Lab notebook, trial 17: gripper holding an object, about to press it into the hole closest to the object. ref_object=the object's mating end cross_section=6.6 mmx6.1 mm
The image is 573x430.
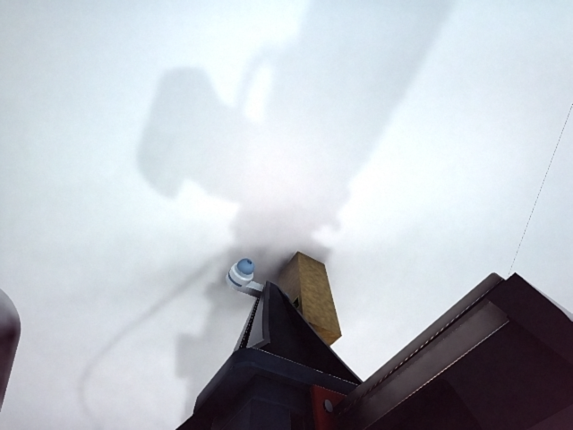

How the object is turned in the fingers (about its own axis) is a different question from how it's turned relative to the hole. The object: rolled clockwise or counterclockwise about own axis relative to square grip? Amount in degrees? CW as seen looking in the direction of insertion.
Unclear from this view: probably between 9° clockwise and 34° counterclockwise. I'd look again from closer, or from another side.
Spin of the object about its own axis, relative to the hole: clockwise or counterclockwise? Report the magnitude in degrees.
Unclear from this view: somewhere between 23° clockwise and 20° counterclockwise. I'd look again from closer, or from another side.
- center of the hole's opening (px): (295, 304)
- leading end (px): (286, 301)
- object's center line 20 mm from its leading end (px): (259, 290)
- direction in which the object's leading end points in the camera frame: [0.84, 0.46, 0.30]
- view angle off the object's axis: 63°
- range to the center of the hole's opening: 14.9 cm
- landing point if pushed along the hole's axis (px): (294, 304)
